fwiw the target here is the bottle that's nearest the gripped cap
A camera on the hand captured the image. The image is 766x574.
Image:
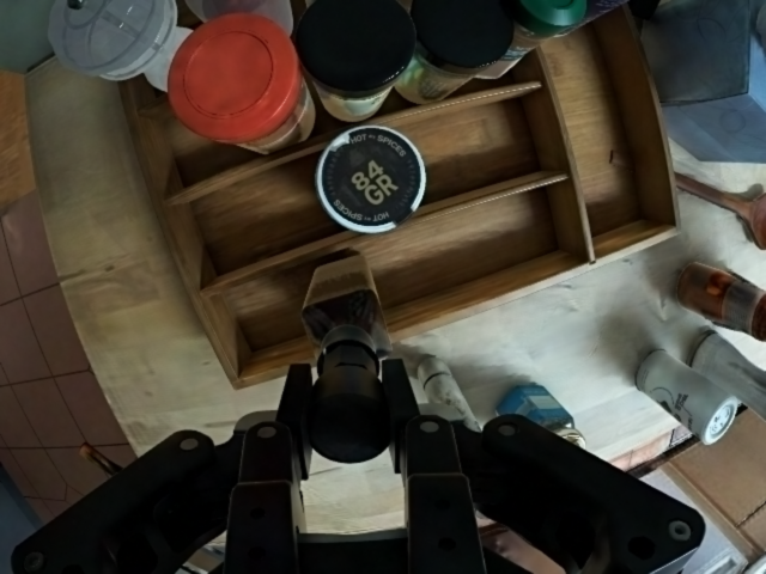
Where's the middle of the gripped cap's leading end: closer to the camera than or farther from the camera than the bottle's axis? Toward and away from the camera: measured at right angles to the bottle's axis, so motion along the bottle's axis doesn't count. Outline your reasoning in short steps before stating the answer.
Leading end at [348, 397], bottle at [348, 387]
Gap along the axis ≈ 9.7 mm
Pushed straight on, it lands at [348, 384]
Its miss has a component of 3.7 px closer to the camera
Scale that way ≈ 2.33 px/mm
Offset = 3.7 / 2.33 = 1.6 mm
Final answer: closer
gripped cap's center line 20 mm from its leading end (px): [349, 432]
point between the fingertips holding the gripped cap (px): [347, 386]
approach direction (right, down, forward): [-0.09, -0.27, 0.96]
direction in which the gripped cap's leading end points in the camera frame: [-0.09, -0.27, 0.96]
